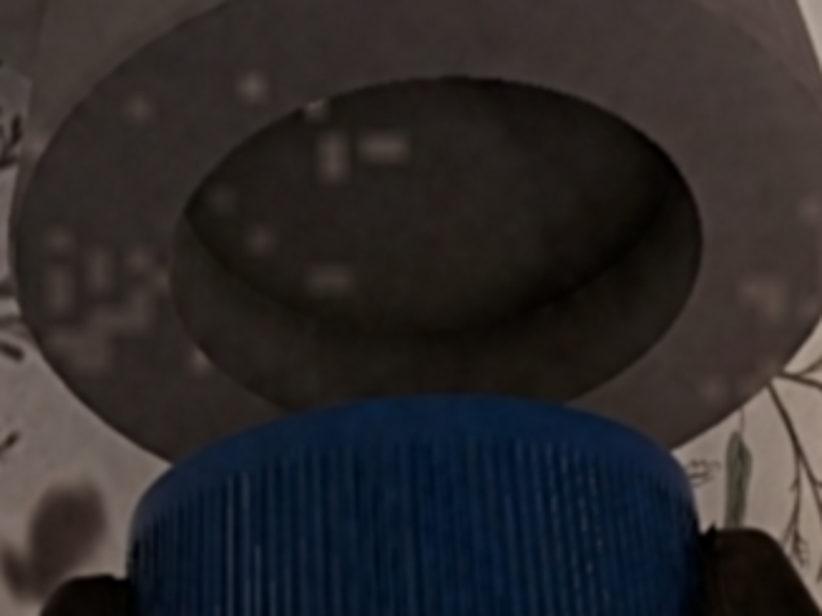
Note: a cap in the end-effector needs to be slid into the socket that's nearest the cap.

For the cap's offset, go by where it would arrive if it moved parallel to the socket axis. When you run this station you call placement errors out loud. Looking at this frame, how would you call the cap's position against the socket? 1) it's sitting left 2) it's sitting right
1
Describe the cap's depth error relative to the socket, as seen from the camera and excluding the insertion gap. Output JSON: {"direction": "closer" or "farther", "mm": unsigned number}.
{"direction": "farther", "mm": 2.0}
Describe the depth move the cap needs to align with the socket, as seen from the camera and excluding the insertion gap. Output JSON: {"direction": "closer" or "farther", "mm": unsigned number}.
{"direction": "closer", "mm": 2.0}
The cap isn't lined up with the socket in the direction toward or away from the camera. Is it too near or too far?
Too far
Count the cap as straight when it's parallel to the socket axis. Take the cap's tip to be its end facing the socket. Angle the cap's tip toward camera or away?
away
